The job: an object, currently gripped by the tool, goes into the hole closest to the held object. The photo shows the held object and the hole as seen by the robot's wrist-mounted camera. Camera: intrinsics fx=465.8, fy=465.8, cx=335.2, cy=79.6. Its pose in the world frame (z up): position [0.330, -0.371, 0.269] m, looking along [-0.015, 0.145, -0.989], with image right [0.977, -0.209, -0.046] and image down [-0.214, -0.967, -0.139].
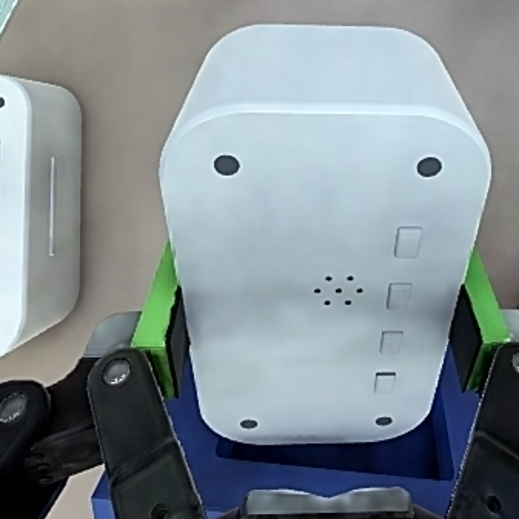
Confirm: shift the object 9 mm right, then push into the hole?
No. Swing the object's back end 12° farther from the camera, pivoting on its leading end. Twist it 7° clockwise, as seen from its back end. Then make that move, and guide it straight in.
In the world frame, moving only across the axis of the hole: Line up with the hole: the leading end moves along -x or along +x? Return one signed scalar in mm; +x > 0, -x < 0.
8
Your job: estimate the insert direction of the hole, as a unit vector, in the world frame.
[-0.25, -0.88, -0.41]
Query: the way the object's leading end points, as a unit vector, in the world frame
[-0.24, -0.77, -0.59]
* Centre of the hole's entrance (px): [337, 397]
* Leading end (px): [315, 377]
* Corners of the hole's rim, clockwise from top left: [250, 335], [434, 351], [456, 482], [213, 457]
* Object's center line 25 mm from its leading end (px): [317, 337]
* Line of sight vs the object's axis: 29°
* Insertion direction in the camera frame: [-0.04, 0.96, 0.28]
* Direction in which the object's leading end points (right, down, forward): [-0.04, 0.88, 0.48]
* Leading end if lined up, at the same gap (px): [338, 382]
